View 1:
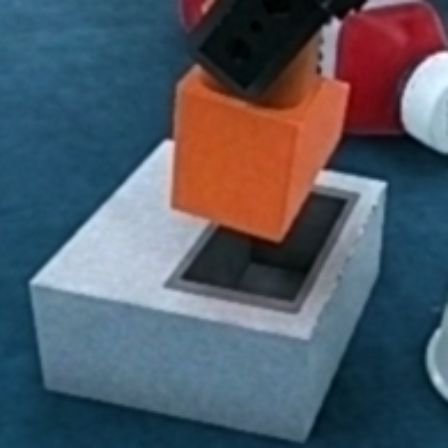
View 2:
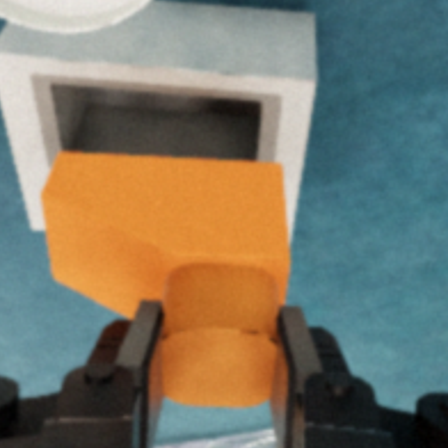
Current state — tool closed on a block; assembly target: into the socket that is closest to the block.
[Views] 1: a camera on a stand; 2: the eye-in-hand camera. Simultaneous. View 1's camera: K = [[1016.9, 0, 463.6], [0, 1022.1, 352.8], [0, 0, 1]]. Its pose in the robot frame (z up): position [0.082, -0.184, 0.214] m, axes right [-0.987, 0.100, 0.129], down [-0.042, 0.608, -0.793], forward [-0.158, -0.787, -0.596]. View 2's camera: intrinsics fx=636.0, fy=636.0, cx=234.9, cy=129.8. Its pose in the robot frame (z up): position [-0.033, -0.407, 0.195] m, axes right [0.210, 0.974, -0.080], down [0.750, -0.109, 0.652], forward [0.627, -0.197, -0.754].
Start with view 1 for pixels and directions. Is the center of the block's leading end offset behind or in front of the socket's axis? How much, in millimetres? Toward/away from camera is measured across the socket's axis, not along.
in front, 8.1 mm
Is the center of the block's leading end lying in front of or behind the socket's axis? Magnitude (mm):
in front, 8.1 mm
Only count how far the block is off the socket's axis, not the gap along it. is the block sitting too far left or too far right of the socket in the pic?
too far left
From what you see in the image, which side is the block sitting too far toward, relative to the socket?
The left
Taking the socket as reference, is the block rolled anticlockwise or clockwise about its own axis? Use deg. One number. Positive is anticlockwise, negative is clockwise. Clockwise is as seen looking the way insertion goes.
0
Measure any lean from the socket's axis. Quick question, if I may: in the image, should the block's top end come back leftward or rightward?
It should come back 6° leftward.
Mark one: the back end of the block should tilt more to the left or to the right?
left
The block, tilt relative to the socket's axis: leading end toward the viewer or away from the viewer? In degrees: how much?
away, 6°
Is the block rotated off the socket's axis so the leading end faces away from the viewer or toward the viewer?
away
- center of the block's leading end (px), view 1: x=261, y=169
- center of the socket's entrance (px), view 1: x=270, y=236
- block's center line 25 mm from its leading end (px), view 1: x=271, y=95
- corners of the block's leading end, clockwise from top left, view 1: x=245, y=106, x=340, y=136, x=279, y=243, x=168, y=208
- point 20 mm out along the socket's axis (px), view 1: x=271, y=180
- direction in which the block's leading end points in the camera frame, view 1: [-0.24, 0.72, 0.65]
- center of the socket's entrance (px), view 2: x=157, y=134
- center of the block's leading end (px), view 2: x=170, y=200
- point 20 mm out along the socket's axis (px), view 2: x=146, y=177
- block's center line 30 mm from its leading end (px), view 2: x=159, y=275
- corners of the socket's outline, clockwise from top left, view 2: x=49, y=82, x=262, y=101, x=255, y=181, x=64, y=164
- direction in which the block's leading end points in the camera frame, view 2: [0.01, -0.56, 0.83]
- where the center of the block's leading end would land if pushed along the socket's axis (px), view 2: x=183, y=138
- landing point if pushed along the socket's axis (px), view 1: x=260, y=249
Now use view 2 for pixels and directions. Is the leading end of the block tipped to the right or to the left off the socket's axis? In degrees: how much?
left, 2°
